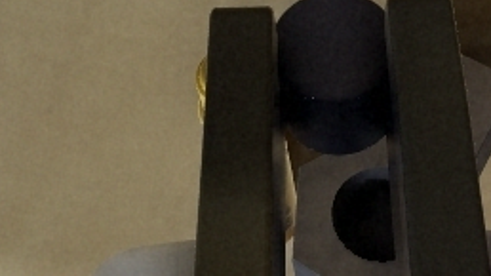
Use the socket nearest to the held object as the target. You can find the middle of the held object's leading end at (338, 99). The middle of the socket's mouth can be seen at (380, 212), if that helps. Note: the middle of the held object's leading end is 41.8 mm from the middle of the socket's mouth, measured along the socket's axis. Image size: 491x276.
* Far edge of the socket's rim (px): (377, 167)
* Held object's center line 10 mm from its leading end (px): (335, 61)
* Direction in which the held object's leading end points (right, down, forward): [0.08, 0.61, 0.79]
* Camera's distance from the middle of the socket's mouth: 15.2 cm
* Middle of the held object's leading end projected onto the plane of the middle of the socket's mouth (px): (351, 233)
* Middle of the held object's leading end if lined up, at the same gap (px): (376, 75)
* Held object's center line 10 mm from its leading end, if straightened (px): (334, 55)
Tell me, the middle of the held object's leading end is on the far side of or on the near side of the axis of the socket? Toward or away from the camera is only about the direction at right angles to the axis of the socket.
Near side
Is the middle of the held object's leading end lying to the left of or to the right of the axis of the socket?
Left
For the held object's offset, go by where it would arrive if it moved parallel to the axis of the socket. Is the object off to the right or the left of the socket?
It's off to the left.
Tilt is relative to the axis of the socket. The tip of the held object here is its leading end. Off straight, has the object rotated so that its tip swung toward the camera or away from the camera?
Away from the camera
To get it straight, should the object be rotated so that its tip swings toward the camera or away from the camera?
Toward the camera
